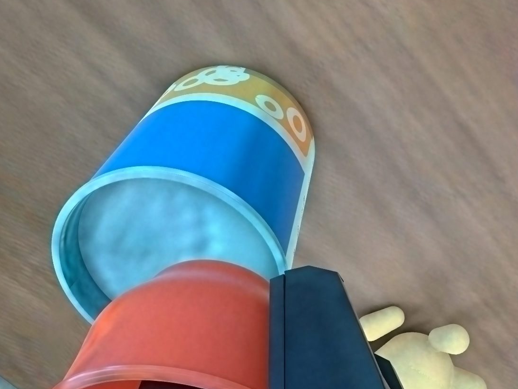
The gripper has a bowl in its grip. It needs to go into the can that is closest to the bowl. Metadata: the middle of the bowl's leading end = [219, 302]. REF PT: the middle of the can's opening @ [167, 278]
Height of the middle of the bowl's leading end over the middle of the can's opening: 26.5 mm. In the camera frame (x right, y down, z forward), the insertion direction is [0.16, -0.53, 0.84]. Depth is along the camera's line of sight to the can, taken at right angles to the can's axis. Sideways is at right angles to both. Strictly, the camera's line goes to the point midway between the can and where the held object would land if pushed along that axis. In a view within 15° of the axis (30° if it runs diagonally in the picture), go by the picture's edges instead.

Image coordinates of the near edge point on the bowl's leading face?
[241, 260]
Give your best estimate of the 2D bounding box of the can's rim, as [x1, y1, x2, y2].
[58, 178, 280, 359]
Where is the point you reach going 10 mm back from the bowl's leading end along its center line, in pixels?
[209, 343]
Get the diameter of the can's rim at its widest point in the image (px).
229
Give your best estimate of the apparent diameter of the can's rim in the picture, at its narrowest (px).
169
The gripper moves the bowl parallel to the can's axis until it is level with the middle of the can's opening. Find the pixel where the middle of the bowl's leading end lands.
[244, 230]
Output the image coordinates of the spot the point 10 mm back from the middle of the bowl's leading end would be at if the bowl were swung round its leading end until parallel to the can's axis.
[206, 337]
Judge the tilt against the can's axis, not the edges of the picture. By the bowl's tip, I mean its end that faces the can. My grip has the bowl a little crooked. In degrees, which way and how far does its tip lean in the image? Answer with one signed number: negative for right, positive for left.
5.0°
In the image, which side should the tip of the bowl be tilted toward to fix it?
Right
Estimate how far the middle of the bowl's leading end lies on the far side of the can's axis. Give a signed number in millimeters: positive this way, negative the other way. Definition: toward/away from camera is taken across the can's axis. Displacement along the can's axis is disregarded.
-24.1
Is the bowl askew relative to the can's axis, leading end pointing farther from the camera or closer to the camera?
closer
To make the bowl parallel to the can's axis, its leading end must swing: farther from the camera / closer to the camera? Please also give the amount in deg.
8.4° farther
